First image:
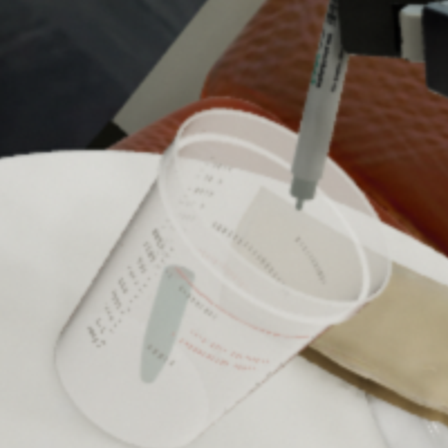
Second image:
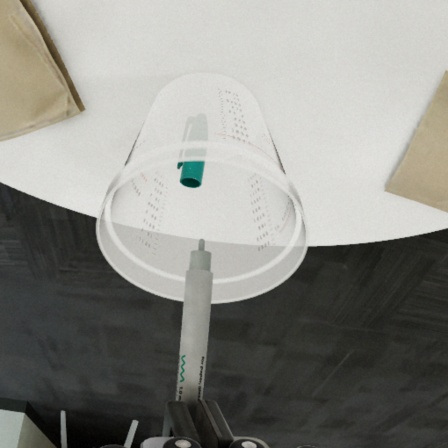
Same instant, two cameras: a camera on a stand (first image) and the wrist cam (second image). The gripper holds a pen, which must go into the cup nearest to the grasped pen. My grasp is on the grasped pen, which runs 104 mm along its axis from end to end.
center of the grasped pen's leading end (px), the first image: (298, 210)
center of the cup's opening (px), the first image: (288, 203)
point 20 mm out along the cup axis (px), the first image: (320, 167)
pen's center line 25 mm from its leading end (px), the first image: (311, 149)
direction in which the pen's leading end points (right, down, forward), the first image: [-0.27, 0.87, 0.42]
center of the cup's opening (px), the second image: (202, 244)
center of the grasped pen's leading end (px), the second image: (201, 238)
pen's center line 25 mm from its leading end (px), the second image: (197, 294)
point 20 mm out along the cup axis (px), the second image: (200, 280)
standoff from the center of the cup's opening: 0.4 mm
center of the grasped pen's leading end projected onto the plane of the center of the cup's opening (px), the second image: (202, 237)
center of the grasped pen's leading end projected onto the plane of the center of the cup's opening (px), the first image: (297, 210)
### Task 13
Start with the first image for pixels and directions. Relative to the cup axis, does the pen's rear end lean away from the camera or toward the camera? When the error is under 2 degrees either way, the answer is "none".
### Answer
none
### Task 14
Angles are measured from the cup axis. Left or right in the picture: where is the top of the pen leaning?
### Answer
Left
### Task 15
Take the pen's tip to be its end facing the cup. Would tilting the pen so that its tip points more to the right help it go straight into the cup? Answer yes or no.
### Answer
no
